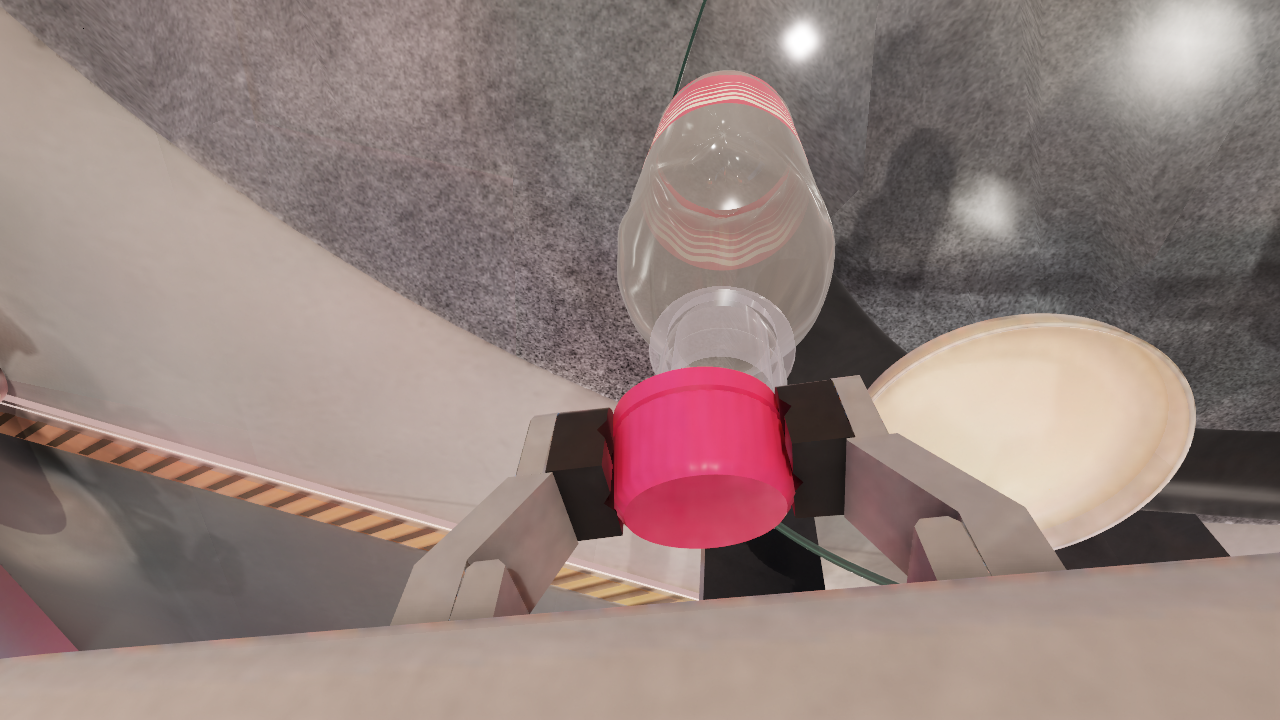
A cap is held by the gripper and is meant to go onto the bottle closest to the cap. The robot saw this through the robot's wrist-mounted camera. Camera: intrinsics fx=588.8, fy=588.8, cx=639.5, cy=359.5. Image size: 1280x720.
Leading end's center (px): [695, 419]
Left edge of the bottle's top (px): [657, 397]
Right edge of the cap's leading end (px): [778, 415]
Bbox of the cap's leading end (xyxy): [613, 366, 779, 462]
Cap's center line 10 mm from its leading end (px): [700, 466]
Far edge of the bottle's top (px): [717, 447]
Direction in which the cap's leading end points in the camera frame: [-0.02, -0.76, 0.65]
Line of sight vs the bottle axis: 38°
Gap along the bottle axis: 10.0 mm
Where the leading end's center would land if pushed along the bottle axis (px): [697, 387]
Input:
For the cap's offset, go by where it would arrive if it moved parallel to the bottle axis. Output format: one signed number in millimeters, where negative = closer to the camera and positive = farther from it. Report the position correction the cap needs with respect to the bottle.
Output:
3.0
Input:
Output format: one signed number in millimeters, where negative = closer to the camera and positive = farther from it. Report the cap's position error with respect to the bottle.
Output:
-3.0
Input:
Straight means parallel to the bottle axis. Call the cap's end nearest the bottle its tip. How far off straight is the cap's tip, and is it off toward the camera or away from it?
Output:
15°, toward the camera
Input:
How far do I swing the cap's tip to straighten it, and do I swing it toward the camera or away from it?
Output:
15°, away from the camera
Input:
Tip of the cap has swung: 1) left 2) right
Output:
1
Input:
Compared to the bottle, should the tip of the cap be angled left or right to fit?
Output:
Right.
